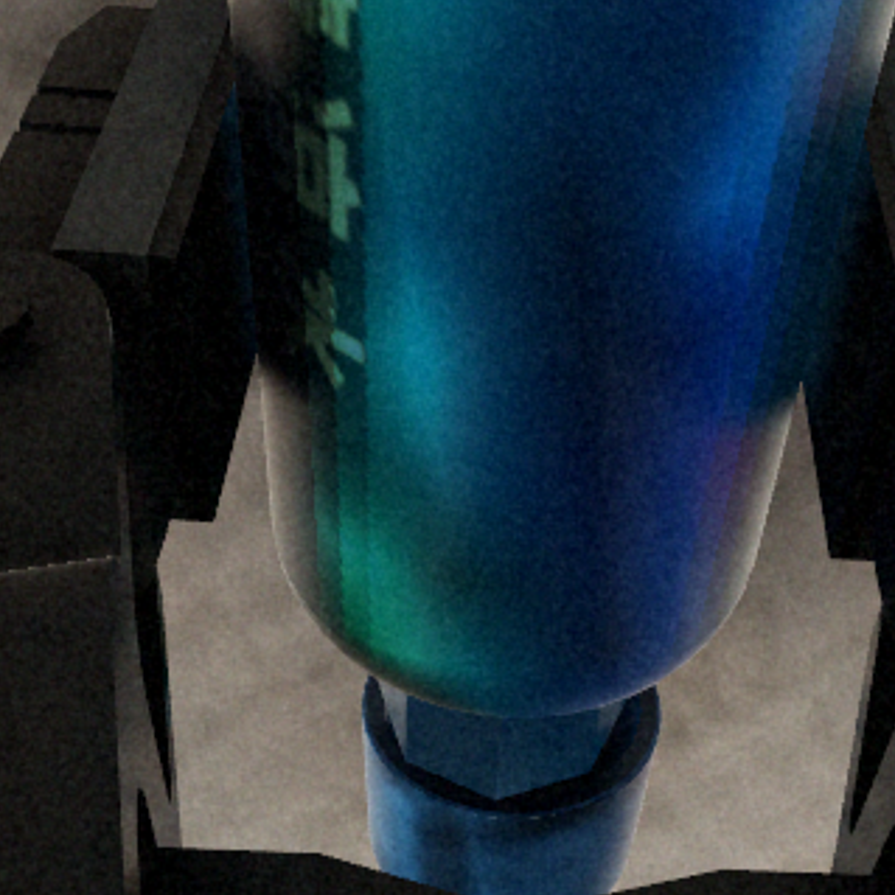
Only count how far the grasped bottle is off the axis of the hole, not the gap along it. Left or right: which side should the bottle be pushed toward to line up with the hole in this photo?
right
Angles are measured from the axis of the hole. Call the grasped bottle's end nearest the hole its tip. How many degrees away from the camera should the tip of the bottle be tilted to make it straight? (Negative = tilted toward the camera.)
-11°
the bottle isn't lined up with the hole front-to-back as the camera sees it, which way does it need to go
back, away from the camera
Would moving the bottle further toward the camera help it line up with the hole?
No
